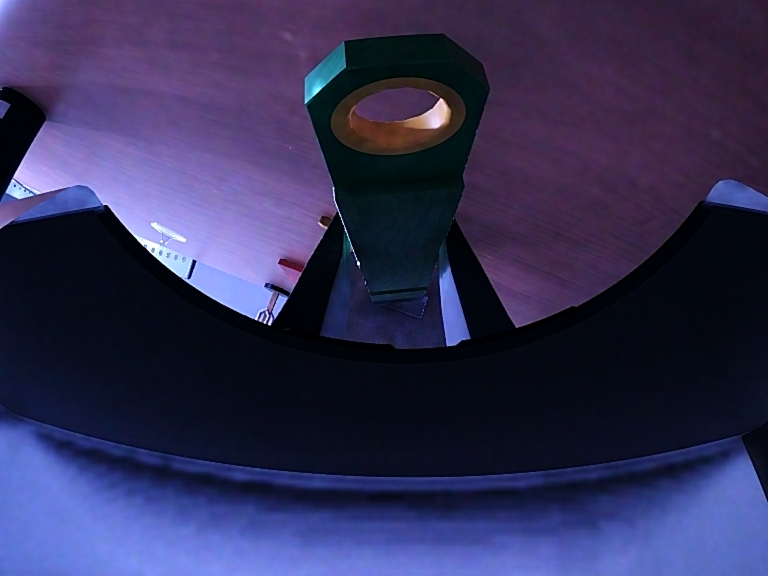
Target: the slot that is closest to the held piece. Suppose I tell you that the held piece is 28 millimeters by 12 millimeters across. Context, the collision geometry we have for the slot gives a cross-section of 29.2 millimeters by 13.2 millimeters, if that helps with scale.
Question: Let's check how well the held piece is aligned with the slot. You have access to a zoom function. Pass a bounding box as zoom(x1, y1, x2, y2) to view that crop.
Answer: zoom(330, 180, 490, 340)
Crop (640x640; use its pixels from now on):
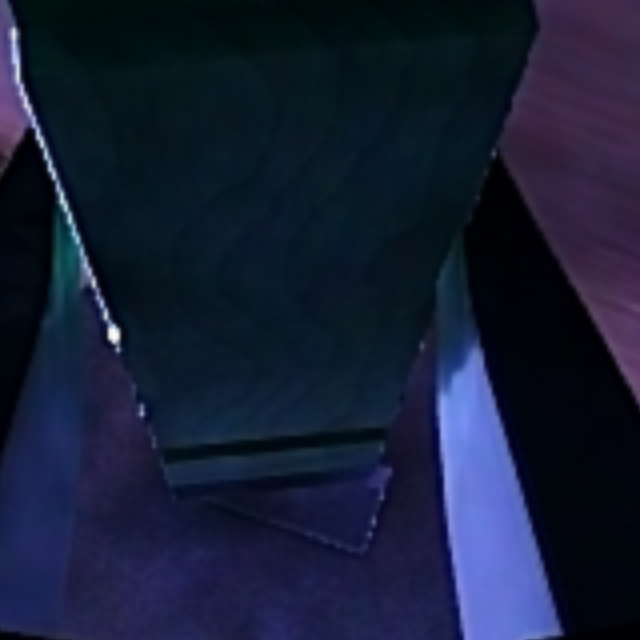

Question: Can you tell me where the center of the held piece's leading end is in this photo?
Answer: (269, 449)

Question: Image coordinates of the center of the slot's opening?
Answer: (280, 477)

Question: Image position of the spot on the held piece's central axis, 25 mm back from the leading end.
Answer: (269, 413)

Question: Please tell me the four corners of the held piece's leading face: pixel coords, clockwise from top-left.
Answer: (167, 418), (362, 398), (372, 481), (174, 501)

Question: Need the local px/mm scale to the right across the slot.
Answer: 7.0

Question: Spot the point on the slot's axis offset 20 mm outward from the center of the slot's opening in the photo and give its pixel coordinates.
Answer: (282, 445)

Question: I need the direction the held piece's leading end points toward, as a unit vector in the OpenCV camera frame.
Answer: [0.03, 0.19, 0.98]

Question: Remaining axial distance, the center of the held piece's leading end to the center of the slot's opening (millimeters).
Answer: Can't tell exactly when looking along the axis: probably 0 to 14 mm. A look from the side would settle it.

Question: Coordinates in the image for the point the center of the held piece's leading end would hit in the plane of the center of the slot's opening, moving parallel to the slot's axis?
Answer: (269, 451)

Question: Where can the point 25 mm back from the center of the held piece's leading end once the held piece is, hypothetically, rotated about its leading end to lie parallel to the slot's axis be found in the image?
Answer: (270, 404)

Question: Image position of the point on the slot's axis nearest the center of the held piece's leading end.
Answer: (280, 475)

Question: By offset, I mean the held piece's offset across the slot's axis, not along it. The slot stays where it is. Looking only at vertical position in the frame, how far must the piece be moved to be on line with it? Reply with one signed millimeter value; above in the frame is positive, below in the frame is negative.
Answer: -3.8 mm

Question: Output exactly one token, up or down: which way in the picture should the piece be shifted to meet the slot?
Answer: down

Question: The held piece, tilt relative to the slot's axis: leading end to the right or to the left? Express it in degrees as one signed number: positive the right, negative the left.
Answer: 0

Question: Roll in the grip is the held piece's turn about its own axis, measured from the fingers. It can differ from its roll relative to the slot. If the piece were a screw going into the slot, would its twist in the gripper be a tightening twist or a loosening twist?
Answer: It would be a loosening twist of 6 degrees.

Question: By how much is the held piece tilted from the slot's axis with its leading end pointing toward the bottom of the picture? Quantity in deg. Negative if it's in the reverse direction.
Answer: -3

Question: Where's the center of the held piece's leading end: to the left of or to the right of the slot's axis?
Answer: left

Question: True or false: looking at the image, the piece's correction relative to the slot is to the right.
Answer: True

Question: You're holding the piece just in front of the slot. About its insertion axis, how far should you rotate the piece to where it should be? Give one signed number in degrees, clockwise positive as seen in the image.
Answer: +25°

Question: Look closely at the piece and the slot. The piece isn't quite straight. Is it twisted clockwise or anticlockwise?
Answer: anticlockwise
